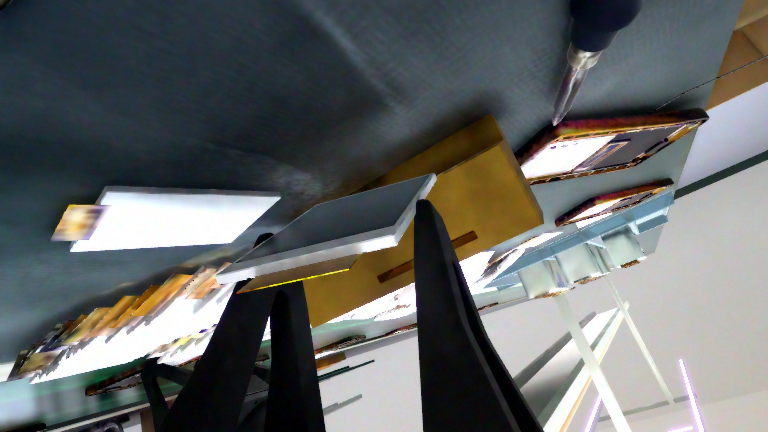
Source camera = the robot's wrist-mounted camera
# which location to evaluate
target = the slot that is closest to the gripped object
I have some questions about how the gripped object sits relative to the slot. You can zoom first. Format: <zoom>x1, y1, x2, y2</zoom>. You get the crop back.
<zoom>170, 0, 540, 370</zoom>
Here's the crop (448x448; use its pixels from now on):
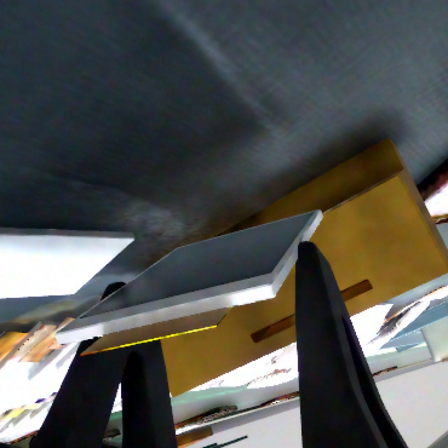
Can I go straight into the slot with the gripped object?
No. Swing the gripped object's back end 5 degrees left and 5 degrees up in the image, pivoting on its leading end. Roll it 14 degrees counterclockwise, as seen from its back end. Move the gripped object 12.1 mm right and 27.7 mm down in the image. Then guide it straight in.
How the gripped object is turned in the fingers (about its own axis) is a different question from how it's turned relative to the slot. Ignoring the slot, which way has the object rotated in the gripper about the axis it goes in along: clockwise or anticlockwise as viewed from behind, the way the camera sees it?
anticlockwise
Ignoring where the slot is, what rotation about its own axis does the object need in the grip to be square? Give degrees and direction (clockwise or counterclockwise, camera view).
2° clockwise
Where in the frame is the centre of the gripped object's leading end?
(247, 232)
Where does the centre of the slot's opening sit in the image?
(308, 312)
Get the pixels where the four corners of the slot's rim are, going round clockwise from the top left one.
(249, 334), (367, 278), (373, 288), (254, 343)
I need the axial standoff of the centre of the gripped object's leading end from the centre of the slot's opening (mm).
21.8 mm
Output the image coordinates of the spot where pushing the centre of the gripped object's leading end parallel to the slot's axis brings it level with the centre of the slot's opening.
(271, 220)
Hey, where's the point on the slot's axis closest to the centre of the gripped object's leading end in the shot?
(290, 336)
